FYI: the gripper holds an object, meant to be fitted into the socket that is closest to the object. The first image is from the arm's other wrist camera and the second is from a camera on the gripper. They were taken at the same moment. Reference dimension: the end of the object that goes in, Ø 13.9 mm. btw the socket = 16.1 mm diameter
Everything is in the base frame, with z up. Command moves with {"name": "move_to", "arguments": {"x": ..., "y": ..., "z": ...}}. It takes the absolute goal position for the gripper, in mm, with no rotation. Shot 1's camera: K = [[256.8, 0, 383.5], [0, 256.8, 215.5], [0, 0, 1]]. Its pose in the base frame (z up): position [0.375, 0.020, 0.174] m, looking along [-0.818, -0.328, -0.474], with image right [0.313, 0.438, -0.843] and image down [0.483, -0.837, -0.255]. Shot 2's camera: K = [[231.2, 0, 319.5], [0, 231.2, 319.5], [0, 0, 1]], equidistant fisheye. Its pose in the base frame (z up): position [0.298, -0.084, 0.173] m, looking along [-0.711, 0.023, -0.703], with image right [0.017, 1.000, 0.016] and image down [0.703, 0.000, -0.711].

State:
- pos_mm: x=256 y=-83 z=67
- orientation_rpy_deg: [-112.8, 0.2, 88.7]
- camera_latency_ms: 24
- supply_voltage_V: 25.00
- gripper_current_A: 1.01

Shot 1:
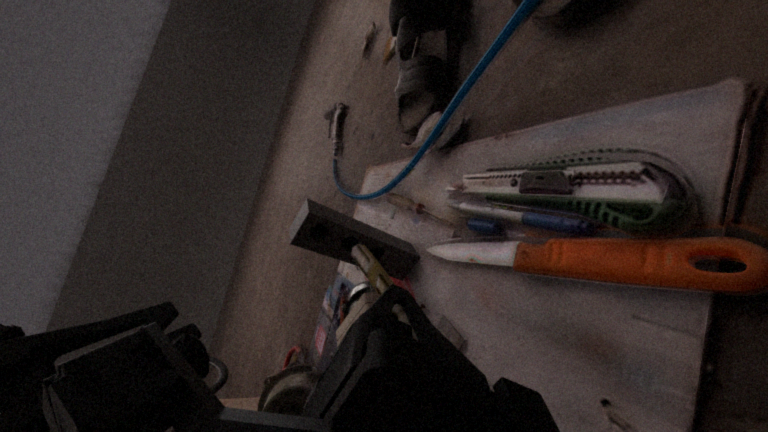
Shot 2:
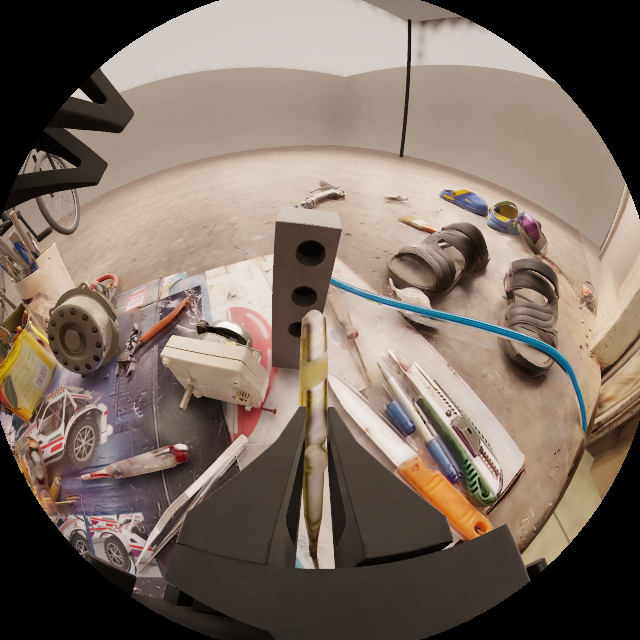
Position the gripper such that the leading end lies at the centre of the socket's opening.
{"name": "move_to", "arguments": {"x": 242, "y": -89, "z": 67}}
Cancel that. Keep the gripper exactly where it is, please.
{"name": "move_to", "arguments": {"x": 256, "y": -83, "z": 67}}
